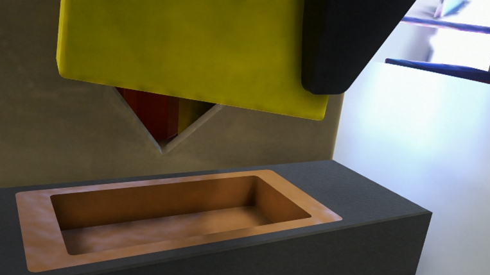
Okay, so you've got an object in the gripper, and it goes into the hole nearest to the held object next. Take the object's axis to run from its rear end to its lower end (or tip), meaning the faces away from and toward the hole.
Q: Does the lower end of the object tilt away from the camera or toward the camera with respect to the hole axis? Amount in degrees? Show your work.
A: If it were straight, the object would be seen about 79° from end-on
It's seen about 84° from end-on
Its rear end leans 84 - 79 = 5° away from the camera, so its lower end points toward the camera
=> 5° toward
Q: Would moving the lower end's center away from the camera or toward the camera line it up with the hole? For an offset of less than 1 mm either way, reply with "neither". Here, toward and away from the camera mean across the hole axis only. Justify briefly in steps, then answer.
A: Lower end at (191,92), hole at (184,206)
Gap along the axis ≈ 30.9 mm
Pushed straight in, it lands at (184,206)
Its miss has a component of 0.2 px toward the camera
Scale that way ≈ 1.57 px/mm
Offset = 0.2 / 1.57 = 0.1 mm
=> neither
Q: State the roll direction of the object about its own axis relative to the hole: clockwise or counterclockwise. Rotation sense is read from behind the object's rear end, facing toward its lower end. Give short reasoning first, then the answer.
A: Across its lower end, its midline runs from (56,68) to (296,110)
Matched to the hole, that would run from (57,70) to (290,108)
So it's rolled about 6° clockwise
=> clockwise
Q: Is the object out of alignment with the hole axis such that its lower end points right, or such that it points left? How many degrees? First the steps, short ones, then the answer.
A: Lower end at (191,92)
20 mm back along its center line: (205,7)
If it were straight, that would be at (195,5)
The difference has a component of 10.4 px right
At about 4.39 px/mm, that's 10.4 / 4.39 = 2.4 mm
Its rear end leans asin(2.4 / 20) = 7° that way, so its lower end points left
=> 7° left
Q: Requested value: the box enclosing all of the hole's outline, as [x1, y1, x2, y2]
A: [49, 175, 313, 256]
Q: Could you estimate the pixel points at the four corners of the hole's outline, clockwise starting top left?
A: (49,195), (256,175), (313,217), (68,256)
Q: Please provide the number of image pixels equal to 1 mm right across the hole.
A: 3.7
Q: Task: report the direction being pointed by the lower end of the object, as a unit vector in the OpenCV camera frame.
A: [-0.21, 0.94, 0.26]
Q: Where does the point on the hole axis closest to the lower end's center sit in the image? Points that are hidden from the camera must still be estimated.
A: (190,92)
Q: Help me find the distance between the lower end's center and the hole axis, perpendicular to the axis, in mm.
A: 0.2
